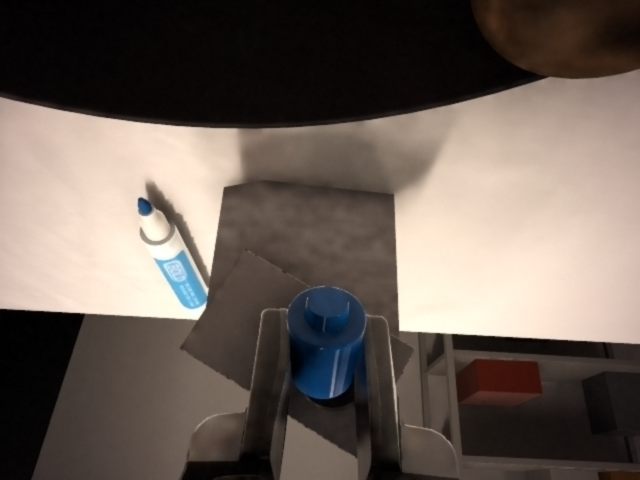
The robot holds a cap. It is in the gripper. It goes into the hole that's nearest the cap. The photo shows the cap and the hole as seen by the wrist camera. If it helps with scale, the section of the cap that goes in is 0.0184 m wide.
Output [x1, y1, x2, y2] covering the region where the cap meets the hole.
[210, 210, 460, 460]
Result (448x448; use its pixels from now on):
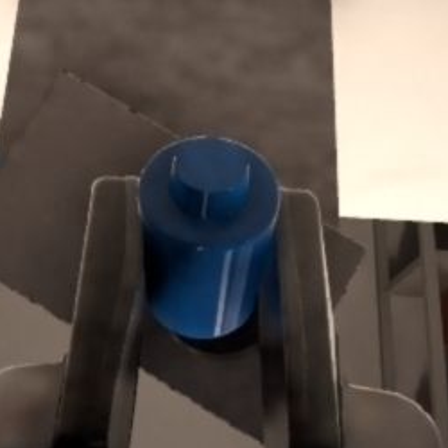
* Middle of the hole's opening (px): [224, 286]
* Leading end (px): [201, 290]
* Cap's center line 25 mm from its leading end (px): [209, 182]
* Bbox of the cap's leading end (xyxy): [146, 244, 256, 340]
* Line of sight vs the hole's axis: 2.8°
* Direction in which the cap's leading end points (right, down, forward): [-0.04, 0.75, 0.66]
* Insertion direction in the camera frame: [-0.02, 0.26, 0.97]
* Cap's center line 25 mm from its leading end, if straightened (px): [205, 289]
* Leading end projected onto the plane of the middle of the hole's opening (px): [198, 290]
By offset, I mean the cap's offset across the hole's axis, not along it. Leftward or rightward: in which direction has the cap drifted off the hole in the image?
Leftward
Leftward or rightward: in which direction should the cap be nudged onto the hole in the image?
Rightward
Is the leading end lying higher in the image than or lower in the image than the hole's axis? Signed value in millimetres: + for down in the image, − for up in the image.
0.6
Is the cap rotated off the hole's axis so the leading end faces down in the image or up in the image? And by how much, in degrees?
Down, 33.4°
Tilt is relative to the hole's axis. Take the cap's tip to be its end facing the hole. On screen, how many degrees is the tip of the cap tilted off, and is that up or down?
33.4°, down
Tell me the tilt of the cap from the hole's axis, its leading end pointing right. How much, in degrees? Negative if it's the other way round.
-1.4
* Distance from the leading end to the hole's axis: 4.2 mm
